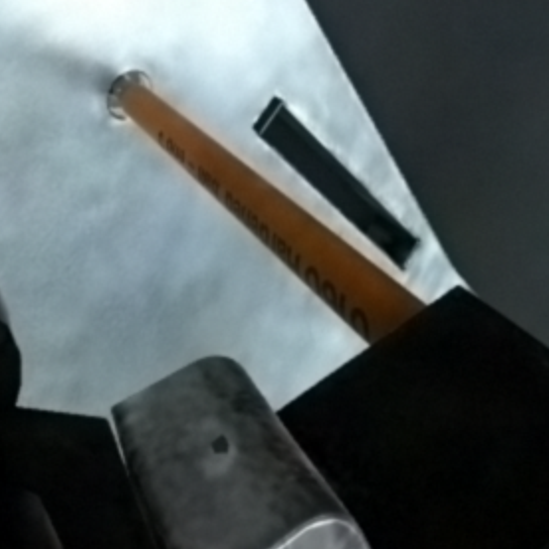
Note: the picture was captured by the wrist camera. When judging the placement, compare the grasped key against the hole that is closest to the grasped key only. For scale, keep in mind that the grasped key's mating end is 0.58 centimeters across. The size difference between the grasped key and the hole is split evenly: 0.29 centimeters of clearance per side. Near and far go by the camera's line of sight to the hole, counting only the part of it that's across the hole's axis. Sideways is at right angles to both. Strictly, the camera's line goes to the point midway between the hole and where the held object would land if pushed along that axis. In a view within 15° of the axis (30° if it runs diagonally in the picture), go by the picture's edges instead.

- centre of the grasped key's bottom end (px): (120, 86)
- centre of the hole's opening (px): (130, 95)
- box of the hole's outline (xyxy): [108, 72, 150, 118]
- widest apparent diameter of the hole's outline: 49 px
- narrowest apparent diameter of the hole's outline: 38 px

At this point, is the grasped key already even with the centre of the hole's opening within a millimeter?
yes
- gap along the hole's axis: 1 mm
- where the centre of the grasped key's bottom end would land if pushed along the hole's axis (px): (119, 86)

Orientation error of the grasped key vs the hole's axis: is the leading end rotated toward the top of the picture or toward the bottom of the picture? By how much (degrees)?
0.0°

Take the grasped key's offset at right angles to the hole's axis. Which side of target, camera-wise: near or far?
Near.

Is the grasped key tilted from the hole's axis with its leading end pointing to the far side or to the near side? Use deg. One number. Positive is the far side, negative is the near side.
7.1

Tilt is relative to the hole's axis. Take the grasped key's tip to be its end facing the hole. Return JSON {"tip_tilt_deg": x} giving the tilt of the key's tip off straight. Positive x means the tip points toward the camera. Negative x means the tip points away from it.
{"tip_tilt_deg": -7.1}
